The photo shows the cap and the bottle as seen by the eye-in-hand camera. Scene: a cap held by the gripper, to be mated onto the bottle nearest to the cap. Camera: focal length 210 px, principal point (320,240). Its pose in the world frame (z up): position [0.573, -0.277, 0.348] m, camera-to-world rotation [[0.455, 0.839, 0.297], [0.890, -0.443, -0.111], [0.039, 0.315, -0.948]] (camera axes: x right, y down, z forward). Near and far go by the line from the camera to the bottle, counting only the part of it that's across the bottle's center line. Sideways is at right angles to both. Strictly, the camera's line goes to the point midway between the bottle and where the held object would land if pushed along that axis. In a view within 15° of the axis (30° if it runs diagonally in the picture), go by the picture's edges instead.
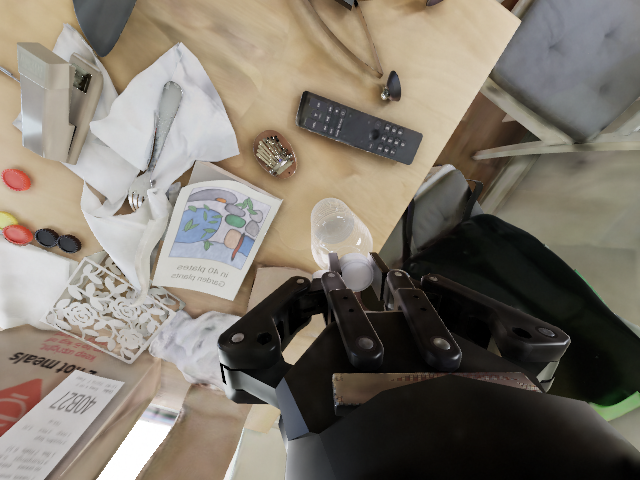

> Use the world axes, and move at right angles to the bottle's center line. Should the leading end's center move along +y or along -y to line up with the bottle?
-y

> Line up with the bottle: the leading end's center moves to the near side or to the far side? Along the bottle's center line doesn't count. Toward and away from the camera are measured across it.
near side

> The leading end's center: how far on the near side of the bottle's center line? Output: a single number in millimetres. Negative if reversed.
-2

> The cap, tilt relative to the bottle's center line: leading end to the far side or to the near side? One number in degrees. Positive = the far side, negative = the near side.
1

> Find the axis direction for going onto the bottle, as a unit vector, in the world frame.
[0.00, 0.00, -1.00]

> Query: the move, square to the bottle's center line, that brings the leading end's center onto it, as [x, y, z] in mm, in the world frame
[-1.7, -1.4, 0.0]
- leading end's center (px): (353,269)
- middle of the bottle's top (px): (347,260)
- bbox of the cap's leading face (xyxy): [335, 252, 371, 285]
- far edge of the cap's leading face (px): (359,284)
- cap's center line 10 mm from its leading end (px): (355,275)
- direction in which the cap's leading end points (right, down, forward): [-0.02, -0.31, 0.95]
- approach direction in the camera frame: [-0.04, -0.31, 0.95]
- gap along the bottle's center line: 14 mm
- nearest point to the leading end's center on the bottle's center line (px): (350,268)
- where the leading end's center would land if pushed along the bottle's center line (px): (349,261)
